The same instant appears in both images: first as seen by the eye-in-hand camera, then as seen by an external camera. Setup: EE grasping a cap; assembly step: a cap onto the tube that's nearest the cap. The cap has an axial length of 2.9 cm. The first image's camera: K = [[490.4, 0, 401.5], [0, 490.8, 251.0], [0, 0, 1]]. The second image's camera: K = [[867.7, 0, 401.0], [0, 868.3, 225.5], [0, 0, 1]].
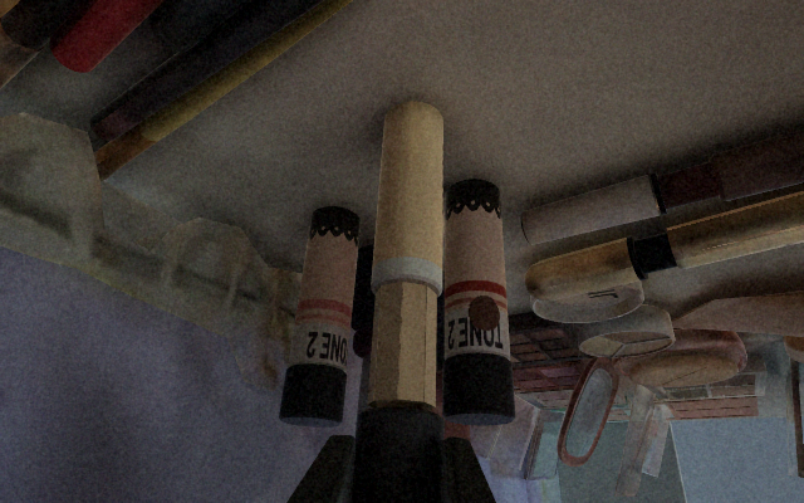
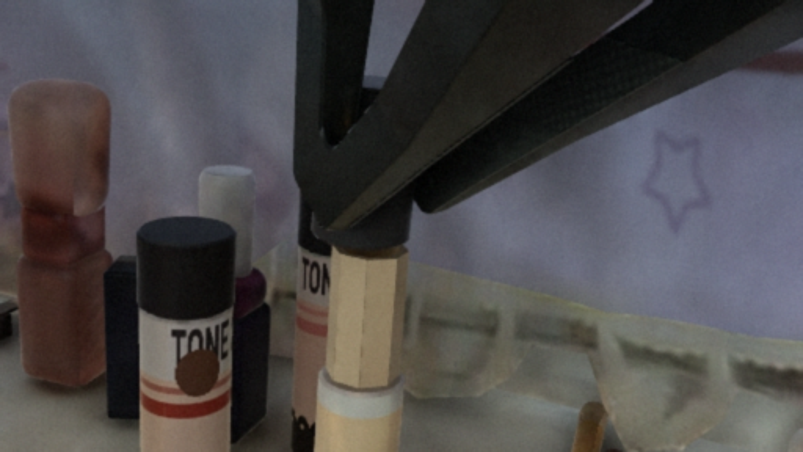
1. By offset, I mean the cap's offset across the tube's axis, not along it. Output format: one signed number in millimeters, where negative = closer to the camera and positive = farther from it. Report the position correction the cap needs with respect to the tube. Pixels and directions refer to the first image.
-4
